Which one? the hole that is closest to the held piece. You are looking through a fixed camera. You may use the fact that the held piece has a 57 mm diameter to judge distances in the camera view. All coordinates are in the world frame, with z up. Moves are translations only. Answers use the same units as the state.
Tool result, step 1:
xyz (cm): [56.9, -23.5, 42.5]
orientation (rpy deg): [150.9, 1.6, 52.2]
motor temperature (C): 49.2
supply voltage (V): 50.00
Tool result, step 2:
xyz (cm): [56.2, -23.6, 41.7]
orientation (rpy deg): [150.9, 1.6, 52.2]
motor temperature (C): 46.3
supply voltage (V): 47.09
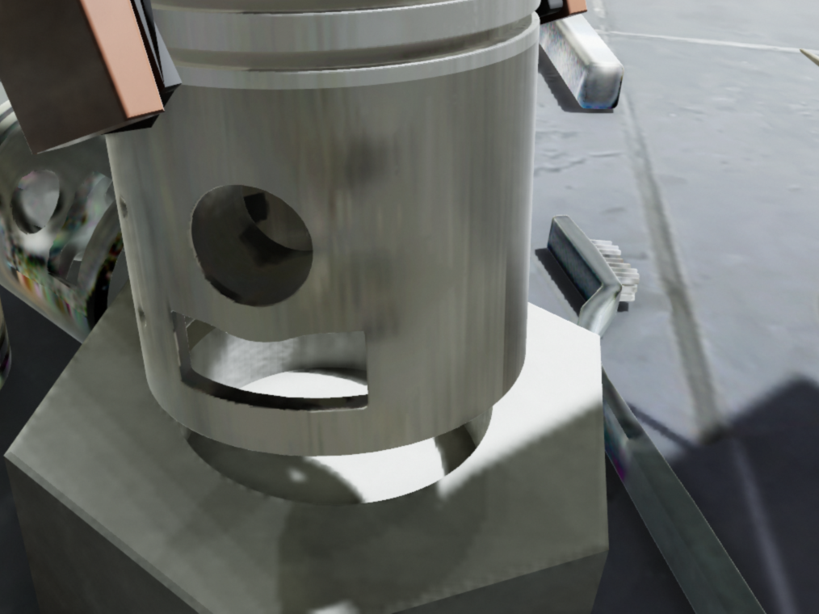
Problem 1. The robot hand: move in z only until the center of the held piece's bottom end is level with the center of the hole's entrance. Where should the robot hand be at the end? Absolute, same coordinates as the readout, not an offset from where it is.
[56.2, -23.6, 39.3]
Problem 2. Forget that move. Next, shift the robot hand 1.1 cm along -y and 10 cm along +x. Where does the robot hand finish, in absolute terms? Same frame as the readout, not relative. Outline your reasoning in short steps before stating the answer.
Now at [56.2, -23.6, 41.7]
Move by [10.0, -1.1, 0.0]
x: 56.2 + 10.0 = 66.2
y: -23.6 - 1.1 = -24.7
z: 41.7 + 0.0 = 41.7
So: [66.2, -24.7, 41.7]
